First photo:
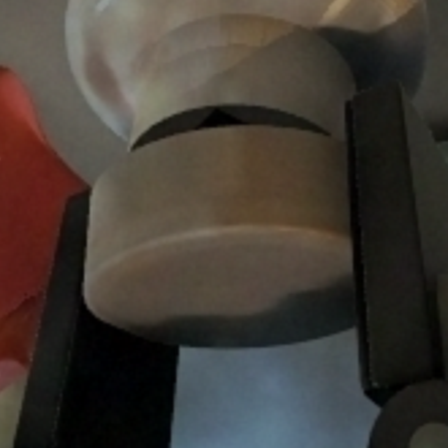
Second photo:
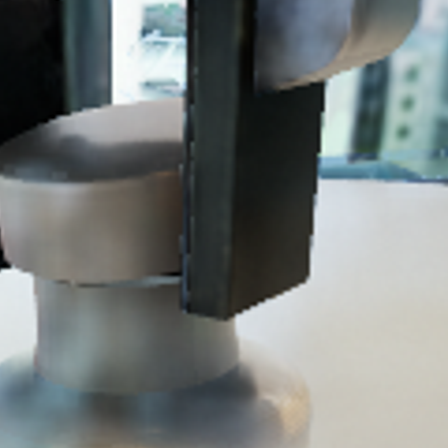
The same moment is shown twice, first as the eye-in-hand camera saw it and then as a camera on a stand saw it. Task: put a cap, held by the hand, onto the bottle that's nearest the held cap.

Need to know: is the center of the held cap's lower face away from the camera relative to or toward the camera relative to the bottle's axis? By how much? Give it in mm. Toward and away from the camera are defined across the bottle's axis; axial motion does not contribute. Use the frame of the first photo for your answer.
0 mm

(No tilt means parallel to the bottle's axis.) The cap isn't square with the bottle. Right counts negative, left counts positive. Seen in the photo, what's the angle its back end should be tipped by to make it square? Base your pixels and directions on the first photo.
5°

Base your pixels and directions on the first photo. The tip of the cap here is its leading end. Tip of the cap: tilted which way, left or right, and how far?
5° to the left

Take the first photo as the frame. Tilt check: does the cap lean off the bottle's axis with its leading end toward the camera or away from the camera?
Toward
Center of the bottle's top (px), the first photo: (240, 180)
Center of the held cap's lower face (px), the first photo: (242, 208)
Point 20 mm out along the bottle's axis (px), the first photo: (232, 315)
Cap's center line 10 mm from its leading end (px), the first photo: (244, 279)
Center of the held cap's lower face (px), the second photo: (133, 227)
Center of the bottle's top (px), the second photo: (133, 257)
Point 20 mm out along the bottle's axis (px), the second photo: (130, 111)
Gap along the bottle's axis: 4 mm
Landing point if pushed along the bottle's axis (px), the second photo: (134, 258)
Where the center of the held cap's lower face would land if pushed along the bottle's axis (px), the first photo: (243, 180)

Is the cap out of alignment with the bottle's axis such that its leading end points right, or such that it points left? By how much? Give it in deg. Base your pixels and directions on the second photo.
Right, 5°

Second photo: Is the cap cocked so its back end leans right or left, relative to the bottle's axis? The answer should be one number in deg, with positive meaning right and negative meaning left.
-5

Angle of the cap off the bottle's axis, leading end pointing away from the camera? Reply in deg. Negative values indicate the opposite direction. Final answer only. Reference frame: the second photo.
7

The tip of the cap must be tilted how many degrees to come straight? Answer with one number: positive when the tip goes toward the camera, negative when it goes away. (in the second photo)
+7°
